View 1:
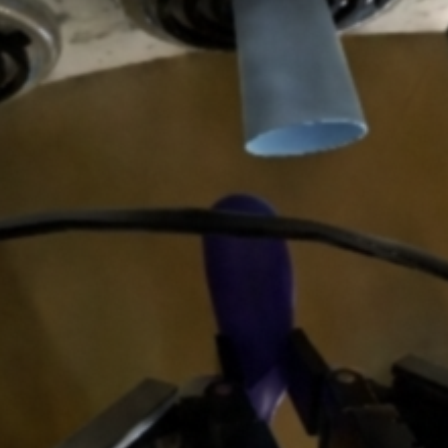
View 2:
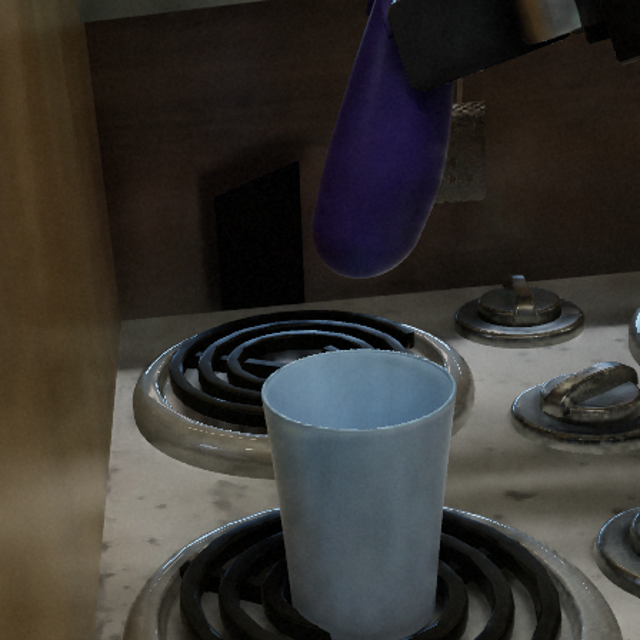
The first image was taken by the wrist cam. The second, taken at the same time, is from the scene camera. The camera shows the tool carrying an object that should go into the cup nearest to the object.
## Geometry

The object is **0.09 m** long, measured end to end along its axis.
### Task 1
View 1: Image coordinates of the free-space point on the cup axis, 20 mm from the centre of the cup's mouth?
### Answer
(314, 189)

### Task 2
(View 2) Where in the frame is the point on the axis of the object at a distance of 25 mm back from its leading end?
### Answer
(372, 185)

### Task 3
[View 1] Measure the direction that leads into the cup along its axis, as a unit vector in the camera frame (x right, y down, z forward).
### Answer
[-0.13, -0.99, -0.02]

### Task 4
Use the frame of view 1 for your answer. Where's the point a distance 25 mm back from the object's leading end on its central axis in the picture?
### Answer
(245, 259)

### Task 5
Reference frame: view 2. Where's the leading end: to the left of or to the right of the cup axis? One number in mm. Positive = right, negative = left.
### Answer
-0.9

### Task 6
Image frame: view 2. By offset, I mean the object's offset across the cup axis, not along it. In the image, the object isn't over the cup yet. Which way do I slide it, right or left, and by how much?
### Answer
Right, 0.9 mm

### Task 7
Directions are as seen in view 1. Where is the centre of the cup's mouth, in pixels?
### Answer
(306, 139)

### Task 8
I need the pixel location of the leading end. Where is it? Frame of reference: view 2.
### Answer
(350, 274)

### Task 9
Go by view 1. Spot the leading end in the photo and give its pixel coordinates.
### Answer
(235, 196)

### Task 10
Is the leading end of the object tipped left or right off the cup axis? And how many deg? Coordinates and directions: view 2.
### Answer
14.2 deg left

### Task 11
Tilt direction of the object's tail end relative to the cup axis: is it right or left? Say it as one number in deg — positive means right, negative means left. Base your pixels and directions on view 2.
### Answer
+14.2

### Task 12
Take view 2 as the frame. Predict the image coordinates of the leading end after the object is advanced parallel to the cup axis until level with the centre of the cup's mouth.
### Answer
(352, 340)

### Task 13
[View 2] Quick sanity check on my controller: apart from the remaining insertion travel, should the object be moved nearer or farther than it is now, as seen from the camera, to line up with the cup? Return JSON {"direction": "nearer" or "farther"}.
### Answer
{"direction": "nearer"}

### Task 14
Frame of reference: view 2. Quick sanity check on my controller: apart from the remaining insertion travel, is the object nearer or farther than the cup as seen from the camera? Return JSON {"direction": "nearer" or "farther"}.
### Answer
{"direction": "farther"}

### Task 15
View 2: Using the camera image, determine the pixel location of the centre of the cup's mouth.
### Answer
(357, 387)

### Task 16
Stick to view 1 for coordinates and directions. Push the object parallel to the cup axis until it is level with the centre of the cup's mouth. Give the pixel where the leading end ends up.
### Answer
(228, 147)

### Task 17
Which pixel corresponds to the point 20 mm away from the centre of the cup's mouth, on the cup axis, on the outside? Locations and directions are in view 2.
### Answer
(355, 313)

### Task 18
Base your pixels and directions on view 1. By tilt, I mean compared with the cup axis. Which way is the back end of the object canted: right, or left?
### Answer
It's canted right.

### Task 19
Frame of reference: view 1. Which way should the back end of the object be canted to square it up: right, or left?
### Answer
It should be canted left.
